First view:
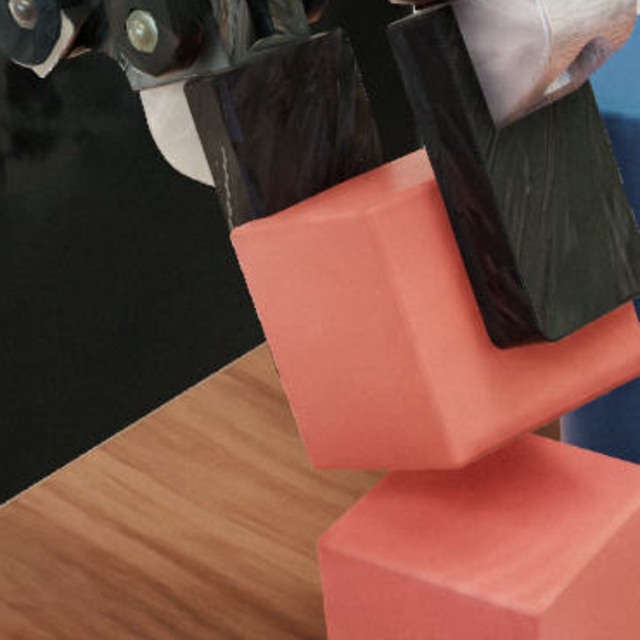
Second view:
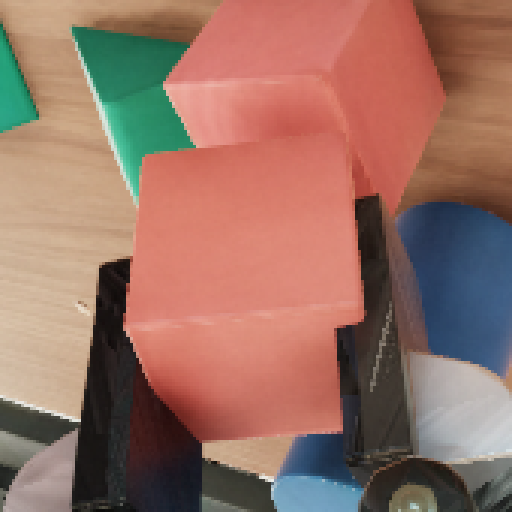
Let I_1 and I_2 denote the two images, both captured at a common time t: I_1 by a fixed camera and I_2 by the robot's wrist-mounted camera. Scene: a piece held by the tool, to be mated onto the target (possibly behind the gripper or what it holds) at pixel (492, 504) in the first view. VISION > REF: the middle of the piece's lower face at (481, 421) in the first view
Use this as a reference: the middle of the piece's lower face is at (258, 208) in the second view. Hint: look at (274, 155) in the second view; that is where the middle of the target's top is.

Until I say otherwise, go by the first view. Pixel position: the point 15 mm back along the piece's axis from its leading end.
(439, 295)
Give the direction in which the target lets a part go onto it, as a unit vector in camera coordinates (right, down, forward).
[0.09, 0.89, 0.46]
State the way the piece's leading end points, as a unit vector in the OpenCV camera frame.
[0.32, 0.94, 0.09]
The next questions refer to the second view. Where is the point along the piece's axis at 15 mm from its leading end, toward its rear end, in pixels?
(260, 292)
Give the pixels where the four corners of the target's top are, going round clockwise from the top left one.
(157, 84), (324, 74), (391, 227), (233, 220)
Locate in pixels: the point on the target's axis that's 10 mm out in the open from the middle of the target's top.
(247, 201)
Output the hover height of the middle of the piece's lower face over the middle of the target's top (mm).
10.0
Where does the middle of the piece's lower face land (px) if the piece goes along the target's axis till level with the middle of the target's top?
(285, 162)
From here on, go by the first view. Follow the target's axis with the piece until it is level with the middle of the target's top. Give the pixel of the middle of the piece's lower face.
(488, 494)
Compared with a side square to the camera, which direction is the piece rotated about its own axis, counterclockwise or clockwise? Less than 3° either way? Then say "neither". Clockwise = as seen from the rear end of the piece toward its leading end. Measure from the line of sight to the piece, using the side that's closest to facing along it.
counterclockwise
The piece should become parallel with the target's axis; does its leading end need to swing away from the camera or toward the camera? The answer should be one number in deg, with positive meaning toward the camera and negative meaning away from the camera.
-21.2
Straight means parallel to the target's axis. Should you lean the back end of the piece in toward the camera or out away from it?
toward
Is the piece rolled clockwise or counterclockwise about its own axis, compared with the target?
clockwise
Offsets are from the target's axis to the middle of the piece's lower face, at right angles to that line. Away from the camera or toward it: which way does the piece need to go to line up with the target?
toward
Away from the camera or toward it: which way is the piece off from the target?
away
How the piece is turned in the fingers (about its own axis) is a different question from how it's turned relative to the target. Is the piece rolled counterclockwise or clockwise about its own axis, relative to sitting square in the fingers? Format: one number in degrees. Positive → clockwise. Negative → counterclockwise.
+12.3
